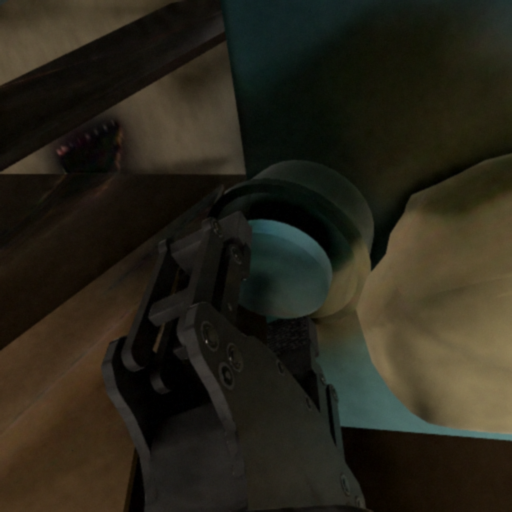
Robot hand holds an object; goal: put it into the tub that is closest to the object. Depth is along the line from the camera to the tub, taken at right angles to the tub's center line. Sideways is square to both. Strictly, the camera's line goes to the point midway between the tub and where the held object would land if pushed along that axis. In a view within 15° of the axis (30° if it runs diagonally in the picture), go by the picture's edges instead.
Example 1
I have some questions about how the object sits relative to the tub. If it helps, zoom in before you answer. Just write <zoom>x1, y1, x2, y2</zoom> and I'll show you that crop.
<zoom>150, 90, 430, 370</zoom>
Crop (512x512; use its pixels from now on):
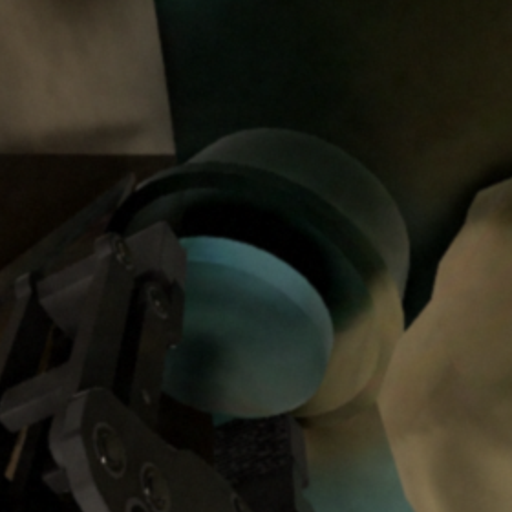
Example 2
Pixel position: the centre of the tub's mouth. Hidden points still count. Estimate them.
(241, 311)
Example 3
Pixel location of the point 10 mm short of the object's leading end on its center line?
(216, 348)
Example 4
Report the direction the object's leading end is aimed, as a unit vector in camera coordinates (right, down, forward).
[0.30, -0.68, 0.67]
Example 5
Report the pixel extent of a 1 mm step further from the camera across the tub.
3.1
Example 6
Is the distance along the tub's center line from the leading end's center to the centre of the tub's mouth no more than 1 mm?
No
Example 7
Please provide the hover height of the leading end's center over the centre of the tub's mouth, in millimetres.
13 mm
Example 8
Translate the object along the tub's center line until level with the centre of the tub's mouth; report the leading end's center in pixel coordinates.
(254, 277)
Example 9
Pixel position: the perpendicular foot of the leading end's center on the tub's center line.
(217, 347)
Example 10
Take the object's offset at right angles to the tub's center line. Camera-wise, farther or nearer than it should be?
Nearer
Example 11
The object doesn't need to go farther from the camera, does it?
Yes, it does.
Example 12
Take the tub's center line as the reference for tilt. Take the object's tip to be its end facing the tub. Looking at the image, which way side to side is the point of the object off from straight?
Left
